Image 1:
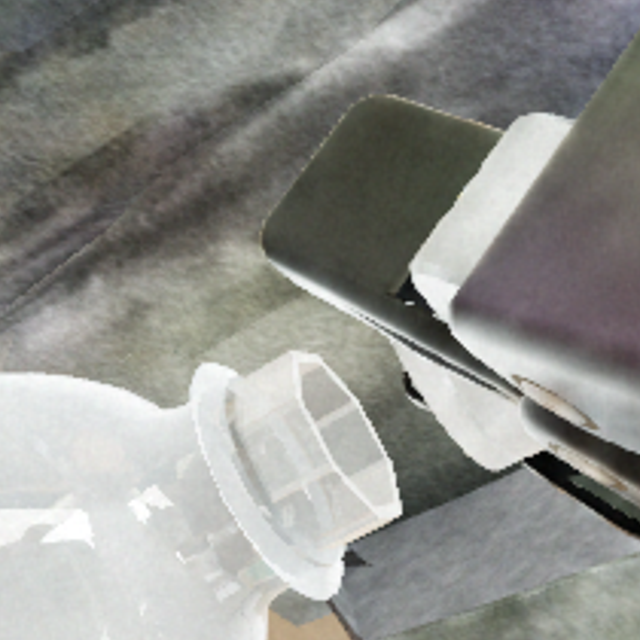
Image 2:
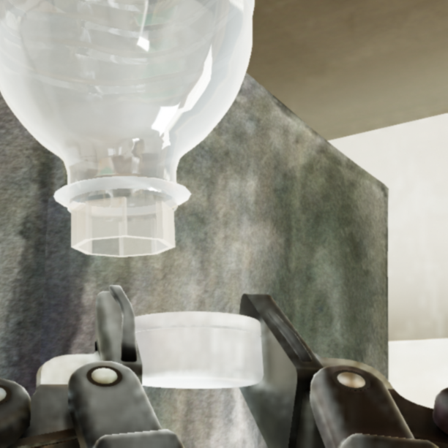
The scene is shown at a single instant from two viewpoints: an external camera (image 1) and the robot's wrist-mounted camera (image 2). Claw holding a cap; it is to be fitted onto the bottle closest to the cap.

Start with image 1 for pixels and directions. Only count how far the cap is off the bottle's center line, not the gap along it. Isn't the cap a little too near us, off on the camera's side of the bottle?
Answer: Yes
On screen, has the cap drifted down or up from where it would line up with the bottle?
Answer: Up
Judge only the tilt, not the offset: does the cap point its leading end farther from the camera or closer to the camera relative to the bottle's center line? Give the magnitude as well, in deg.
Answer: 1 degree farther
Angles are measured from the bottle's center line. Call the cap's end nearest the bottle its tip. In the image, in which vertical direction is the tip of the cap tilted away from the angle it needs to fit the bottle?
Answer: Up
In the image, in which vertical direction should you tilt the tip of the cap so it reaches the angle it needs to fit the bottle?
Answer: Down
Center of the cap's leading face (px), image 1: (429, 343)
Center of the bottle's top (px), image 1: (345, 431)
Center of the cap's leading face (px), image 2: (190, 323)
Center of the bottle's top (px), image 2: (123, 247)
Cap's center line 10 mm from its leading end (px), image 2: (192, 372)
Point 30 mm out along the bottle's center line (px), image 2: (125, 385)
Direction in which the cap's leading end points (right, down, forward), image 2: [0.02, -0.93, 0.37]
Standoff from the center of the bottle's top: 0.0174 m
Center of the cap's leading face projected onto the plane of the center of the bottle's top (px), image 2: (187, 243)
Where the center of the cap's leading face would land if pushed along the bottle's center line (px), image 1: (295, 419)
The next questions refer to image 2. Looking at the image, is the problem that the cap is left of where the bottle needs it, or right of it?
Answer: It's right of it.
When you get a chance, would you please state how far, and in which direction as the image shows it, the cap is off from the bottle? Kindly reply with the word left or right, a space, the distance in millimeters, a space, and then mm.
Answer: right 14.1 mm
